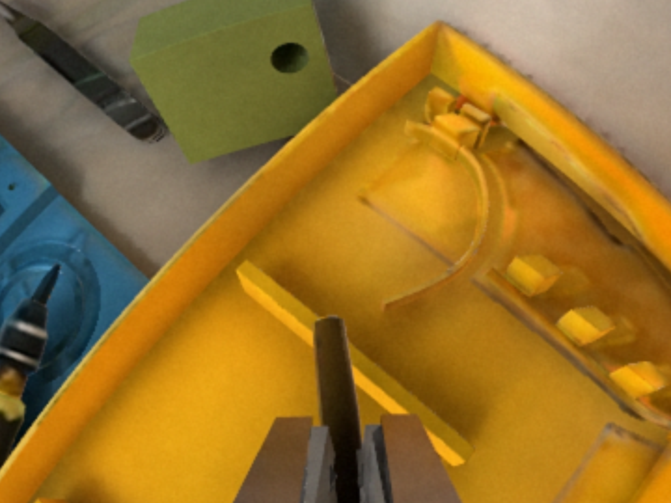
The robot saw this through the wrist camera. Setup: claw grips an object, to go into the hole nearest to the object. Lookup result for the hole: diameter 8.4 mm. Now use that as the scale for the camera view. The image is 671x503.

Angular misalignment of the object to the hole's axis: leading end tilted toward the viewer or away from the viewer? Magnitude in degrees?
Toward, 11°

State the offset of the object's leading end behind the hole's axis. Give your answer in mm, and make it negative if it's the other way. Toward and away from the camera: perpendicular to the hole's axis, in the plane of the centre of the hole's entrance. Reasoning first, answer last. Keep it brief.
Leading end at x=327, y=320, hole at x=289, y=58
Gap along the axis ≈ 70.6 mm
Pushed straight in, it lands at x=289, y=51
Its miss has a component of 6.9 px toward the viewer
Scale that way ≈ 3.65 px/mm
Offset = 6.9 / 3.65 = 1.9 mm
Final answer: -1.9
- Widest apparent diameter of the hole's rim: 39 px
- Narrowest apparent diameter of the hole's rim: 31 px
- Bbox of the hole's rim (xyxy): [270, 42, 309, 73]
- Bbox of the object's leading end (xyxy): [311, 314, 344, 326]
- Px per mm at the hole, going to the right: 4.6
